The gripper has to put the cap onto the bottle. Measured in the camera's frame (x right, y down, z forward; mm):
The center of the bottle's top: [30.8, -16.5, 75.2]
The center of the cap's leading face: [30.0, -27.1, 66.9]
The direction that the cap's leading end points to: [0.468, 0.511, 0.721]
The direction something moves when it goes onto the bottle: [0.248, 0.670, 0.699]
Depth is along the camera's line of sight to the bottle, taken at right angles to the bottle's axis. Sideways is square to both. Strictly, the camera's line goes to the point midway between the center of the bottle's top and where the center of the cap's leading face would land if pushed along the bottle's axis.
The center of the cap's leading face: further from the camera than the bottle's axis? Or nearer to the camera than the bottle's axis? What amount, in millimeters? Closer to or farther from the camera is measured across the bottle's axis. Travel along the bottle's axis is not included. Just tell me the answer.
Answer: 2.6 mm further

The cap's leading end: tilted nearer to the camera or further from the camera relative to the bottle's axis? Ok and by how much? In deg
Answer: 11 degrees further

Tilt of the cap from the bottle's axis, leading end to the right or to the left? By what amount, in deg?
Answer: 11 degrees right

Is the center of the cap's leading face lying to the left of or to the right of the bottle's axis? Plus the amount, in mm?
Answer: 1.9 mm right
